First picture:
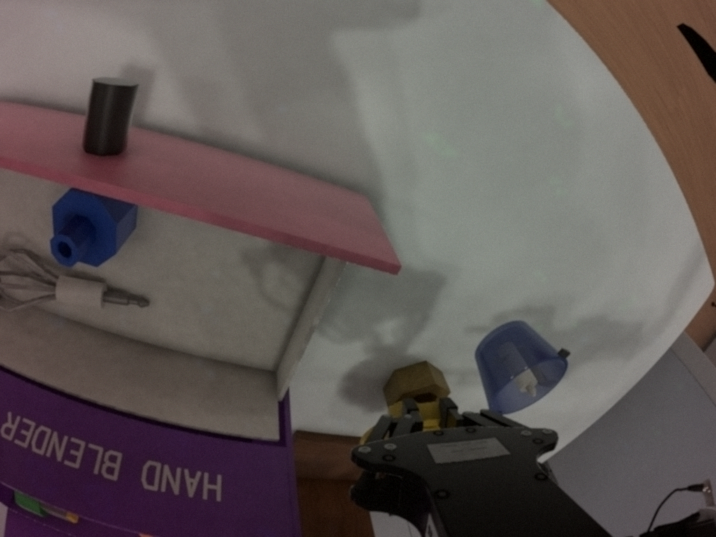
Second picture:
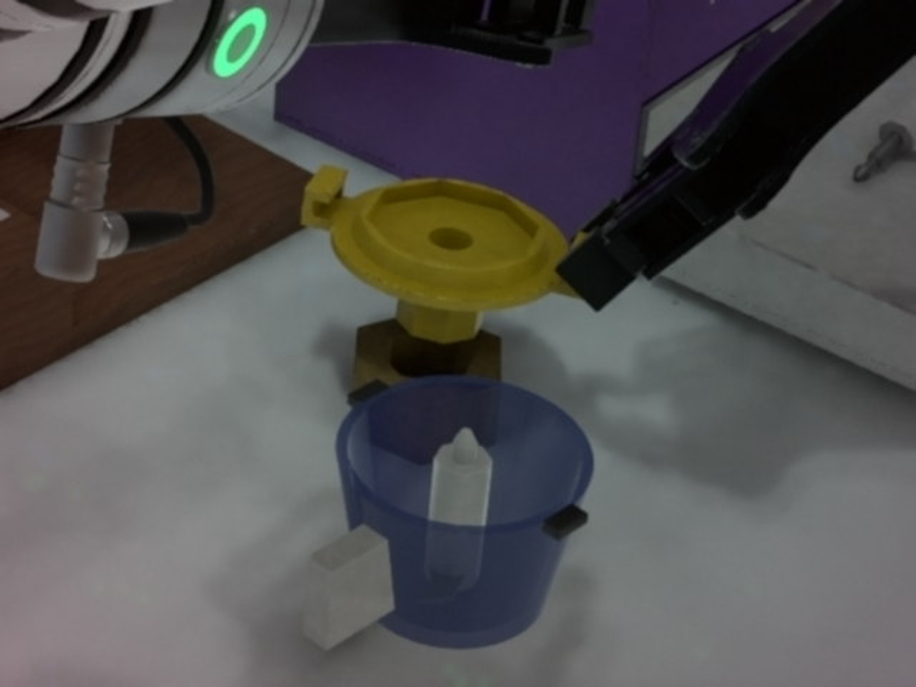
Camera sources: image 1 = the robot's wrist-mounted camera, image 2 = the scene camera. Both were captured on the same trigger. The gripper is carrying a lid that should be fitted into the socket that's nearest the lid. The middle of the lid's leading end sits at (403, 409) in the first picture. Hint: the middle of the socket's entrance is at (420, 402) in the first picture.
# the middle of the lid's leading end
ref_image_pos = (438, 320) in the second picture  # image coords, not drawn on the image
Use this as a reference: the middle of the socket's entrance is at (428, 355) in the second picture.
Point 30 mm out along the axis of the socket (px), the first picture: (432, 436)
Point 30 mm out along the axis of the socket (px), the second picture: (436, 268)
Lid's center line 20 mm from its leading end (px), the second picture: (447, 261)
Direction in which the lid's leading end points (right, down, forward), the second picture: [-0.13, 0.85, 0.51]
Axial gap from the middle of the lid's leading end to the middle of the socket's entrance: 2.9 mm
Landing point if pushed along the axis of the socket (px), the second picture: (437, 328)
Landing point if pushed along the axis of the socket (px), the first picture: (402, 406)

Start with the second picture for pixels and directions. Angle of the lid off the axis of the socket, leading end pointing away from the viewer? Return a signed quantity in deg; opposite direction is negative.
-4

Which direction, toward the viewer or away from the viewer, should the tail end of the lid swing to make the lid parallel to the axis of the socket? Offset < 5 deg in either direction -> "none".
none

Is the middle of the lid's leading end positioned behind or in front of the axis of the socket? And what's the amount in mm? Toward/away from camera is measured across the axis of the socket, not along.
13.8 mm behind

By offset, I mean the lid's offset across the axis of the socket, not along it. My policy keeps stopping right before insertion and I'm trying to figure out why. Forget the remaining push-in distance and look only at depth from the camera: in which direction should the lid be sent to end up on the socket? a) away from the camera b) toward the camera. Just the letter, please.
b

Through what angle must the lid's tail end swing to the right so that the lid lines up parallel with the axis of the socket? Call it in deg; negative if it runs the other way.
-3

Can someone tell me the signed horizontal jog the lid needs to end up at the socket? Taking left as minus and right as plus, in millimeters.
-2.0 mm

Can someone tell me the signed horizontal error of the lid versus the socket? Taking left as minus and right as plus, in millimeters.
+2.0 mm

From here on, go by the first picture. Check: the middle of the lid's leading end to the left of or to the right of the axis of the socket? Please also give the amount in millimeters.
13.5 mm left

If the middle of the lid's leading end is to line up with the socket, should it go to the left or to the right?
Right
